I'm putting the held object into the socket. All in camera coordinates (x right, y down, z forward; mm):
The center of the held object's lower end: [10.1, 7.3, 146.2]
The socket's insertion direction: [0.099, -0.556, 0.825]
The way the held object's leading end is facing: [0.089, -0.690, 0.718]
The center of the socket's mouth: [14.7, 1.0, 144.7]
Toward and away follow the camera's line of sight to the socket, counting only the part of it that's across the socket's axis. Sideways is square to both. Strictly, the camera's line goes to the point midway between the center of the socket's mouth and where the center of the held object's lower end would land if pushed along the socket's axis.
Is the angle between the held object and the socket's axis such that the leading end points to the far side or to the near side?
near side
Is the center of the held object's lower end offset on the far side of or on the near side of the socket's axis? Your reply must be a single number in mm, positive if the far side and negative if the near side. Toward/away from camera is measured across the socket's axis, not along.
6
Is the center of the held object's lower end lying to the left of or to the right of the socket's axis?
left
